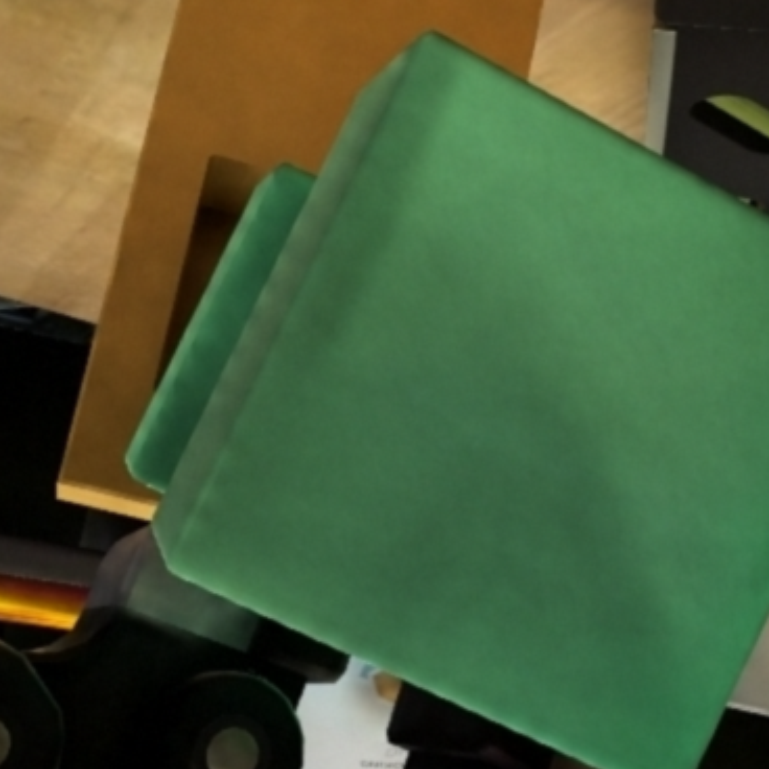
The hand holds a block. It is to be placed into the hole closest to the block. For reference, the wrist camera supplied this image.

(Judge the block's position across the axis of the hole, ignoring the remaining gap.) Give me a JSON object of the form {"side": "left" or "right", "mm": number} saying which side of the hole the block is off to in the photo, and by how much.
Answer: {"side": "left", "mm": 5}

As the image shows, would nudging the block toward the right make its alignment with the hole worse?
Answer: No

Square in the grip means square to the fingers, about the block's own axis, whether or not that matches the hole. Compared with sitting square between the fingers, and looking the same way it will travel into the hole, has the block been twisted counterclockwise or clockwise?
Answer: clockwise

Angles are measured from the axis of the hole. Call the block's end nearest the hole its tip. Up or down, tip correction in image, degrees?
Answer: Down 10°

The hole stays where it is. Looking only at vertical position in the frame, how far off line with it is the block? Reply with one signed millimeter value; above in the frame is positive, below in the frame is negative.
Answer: -20 mm

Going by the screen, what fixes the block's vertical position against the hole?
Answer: Bring it higher

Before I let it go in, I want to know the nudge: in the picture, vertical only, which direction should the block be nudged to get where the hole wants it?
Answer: Up

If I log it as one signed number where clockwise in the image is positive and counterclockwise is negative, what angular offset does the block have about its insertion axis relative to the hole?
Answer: 12°

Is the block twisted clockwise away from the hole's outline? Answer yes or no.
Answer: Yes
